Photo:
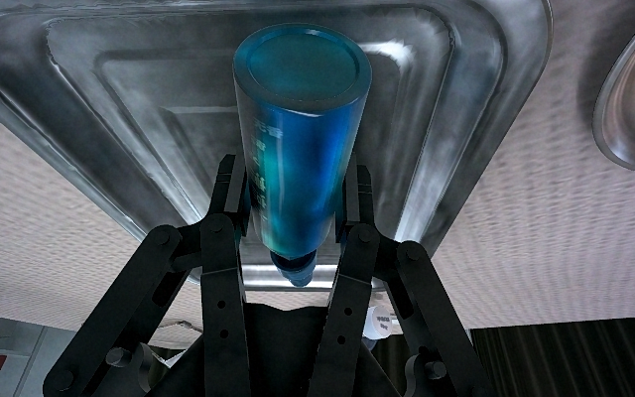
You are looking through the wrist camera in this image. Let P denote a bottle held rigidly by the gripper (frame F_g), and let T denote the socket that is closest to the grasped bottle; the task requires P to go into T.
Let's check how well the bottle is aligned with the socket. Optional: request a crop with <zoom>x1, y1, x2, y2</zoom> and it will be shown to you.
<zoom>210, 150, 340, 280</zoom>
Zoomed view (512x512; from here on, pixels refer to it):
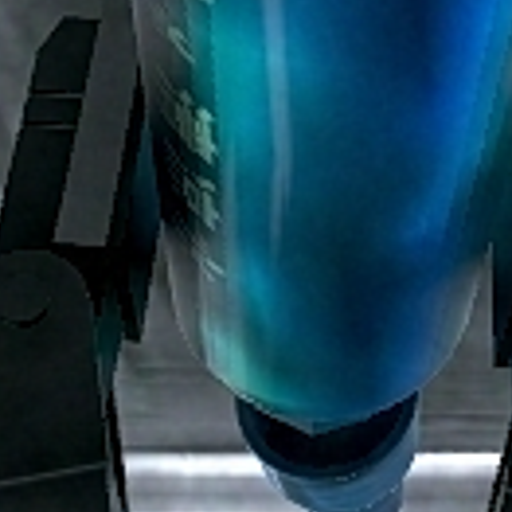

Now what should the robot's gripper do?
Tilt the bottle's back end 8° to the left and 3° further from the camera, pivoting on its leading end. Then guide it straight in.
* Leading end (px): (318, 361)
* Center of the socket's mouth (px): (326, 392)
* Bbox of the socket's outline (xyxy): [247, 322, 403, 468]
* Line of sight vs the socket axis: 25°
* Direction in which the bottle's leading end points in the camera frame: [-0.09, 0.52, 0.85]
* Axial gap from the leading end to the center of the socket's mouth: 0.0120 m
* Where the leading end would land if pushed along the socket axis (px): (327, 393)
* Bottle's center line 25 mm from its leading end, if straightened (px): (295, 281)
